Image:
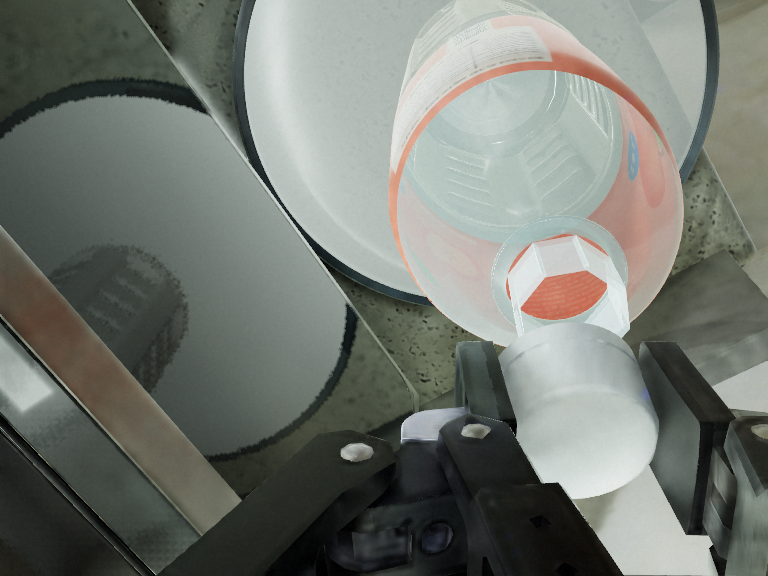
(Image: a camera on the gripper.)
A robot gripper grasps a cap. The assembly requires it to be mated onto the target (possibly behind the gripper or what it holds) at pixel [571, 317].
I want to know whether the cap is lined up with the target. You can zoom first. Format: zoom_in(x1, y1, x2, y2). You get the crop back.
zoom_in(420, 160, 750, 490)
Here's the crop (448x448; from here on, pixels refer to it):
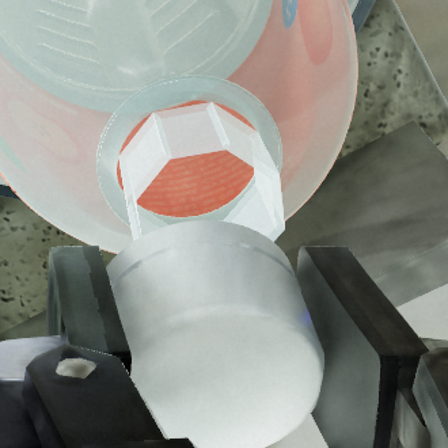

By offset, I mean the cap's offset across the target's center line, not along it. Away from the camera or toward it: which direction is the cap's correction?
Toward the camera.

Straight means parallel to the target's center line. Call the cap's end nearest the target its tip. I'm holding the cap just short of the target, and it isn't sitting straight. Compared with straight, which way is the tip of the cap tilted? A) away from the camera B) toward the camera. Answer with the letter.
B

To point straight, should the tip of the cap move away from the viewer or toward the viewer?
away
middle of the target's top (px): [205, 214]
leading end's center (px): [193, 298]
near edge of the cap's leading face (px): [170, 223]
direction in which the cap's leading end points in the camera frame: [0.01, -0.56, 0.83]
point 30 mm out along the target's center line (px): [238, 314]
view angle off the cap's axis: 42°
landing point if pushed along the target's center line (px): [185, 266]
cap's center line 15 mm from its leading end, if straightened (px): [208, 353]
